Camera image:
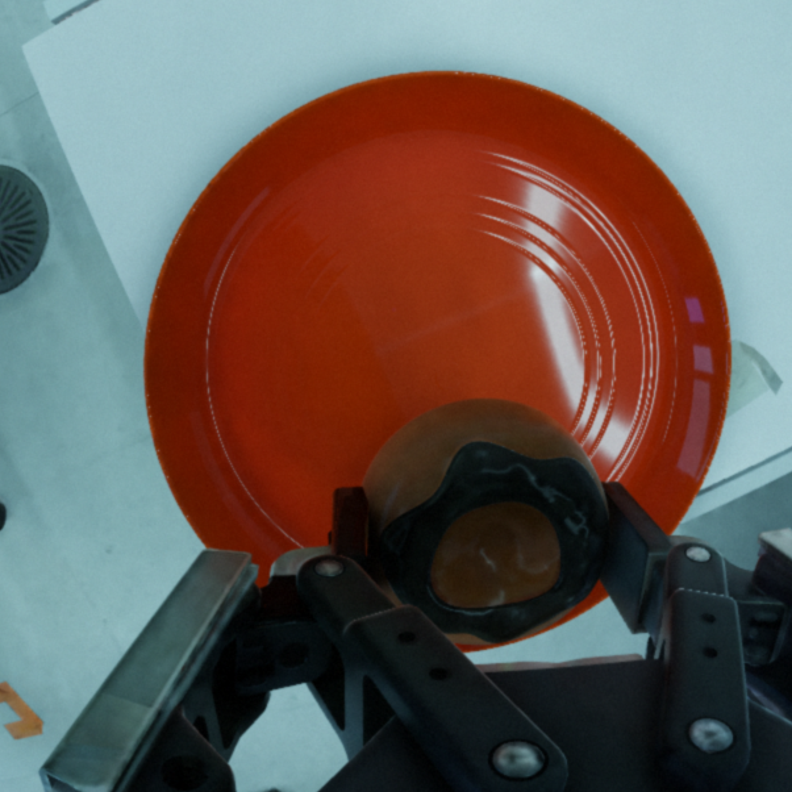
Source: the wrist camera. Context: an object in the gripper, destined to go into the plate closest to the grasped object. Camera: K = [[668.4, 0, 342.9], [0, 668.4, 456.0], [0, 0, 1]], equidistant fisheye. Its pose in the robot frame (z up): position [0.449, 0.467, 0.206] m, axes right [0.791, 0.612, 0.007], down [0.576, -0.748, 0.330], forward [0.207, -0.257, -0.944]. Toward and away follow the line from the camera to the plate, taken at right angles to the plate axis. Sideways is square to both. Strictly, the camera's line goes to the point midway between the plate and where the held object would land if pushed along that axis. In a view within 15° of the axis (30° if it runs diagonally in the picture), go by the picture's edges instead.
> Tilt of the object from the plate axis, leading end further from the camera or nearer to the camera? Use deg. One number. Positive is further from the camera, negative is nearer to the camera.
-4
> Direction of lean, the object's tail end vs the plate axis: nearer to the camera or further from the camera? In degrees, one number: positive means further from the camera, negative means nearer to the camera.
4
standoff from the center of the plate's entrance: 32.0 mm
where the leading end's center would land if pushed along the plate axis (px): [455, 465]
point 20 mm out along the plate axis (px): [473, 405]
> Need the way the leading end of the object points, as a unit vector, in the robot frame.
[-0.06, 0.06, -1.00]
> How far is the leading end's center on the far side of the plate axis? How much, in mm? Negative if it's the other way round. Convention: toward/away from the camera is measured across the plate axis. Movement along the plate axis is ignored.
20.1
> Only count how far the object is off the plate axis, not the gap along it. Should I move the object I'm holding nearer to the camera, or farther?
I should move it nearer.
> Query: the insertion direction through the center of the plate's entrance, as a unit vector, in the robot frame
[0.00, 0.00, -1.00]
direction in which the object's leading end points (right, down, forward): [-0.02, -0.41, 0.91]
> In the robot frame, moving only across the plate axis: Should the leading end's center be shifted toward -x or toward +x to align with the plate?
-x
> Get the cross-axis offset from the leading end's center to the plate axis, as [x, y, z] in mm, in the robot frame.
[-14.4, 19.1, 0.0]
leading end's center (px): [475, 509]
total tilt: 5°
